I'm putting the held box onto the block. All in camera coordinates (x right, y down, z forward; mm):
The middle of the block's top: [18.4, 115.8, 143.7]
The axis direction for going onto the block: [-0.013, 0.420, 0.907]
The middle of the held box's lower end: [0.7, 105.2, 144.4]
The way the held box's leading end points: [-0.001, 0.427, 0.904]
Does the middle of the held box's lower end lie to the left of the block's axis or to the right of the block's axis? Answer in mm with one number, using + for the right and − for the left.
-17.8

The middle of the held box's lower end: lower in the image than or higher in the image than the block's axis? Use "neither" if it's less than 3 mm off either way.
Higher

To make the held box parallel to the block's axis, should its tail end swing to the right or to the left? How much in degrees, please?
0.7° right
